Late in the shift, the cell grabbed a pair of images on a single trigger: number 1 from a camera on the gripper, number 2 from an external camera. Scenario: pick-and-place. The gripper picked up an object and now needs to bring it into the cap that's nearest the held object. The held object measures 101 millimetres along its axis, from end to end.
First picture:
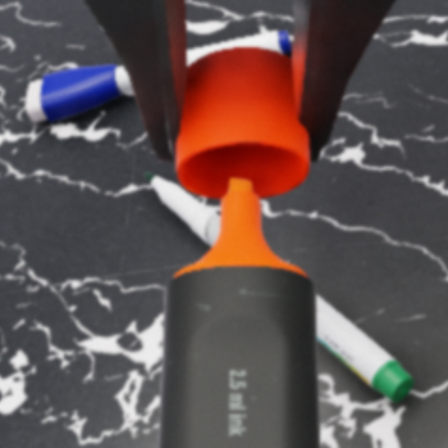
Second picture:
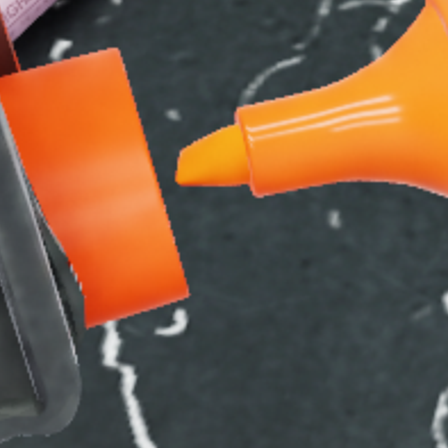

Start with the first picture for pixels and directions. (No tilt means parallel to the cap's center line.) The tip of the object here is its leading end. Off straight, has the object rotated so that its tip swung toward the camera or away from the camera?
Toward the camera
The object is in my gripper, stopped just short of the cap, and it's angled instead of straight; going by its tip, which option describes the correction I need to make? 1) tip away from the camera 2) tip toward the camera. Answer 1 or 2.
1
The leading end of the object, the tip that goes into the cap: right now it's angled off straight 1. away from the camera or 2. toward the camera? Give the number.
2
